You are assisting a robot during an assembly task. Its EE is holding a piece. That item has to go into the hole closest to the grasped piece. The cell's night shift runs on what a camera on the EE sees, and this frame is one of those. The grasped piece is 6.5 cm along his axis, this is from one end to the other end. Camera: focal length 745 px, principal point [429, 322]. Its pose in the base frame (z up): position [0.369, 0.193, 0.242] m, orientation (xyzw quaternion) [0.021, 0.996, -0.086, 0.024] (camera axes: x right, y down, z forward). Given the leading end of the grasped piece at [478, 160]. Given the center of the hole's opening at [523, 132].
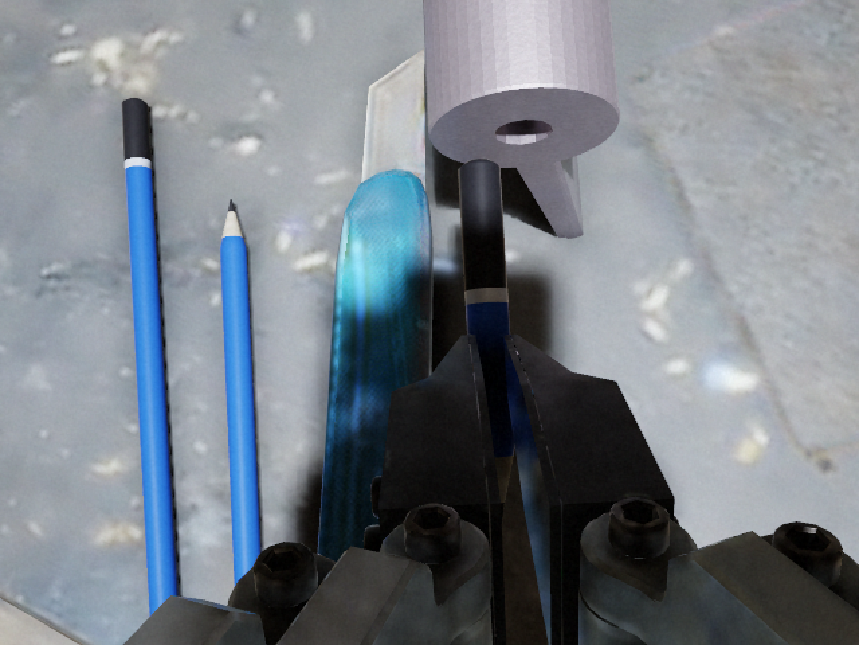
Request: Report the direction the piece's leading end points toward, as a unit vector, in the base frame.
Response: [0.01, -1.00, 0.10]

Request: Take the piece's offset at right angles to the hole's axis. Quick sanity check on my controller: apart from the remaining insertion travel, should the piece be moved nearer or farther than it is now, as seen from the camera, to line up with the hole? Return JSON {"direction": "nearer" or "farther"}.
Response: {"direction": "farther"}

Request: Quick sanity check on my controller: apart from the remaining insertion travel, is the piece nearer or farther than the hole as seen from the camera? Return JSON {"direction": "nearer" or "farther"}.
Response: {"direction": "nearer"}

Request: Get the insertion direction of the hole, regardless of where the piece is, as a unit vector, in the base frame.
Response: [0.00, -1.00, 0.00]

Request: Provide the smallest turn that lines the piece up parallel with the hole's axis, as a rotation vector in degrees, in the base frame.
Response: [6, 0, -1]

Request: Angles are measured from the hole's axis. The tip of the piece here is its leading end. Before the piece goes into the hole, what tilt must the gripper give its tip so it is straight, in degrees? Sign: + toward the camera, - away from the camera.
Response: -6°

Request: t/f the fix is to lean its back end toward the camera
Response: true
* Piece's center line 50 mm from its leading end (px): [494, 441]
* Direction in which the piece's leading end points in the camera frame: [-0.05, -1.00, 0.08]
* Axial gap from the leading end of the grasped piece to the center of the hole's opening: 7 mm
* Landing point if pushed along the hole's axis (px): [476, 121]
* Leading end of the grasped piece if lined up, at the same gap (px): [525, 169]
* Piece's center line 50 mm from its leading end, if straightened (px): [493, 442]
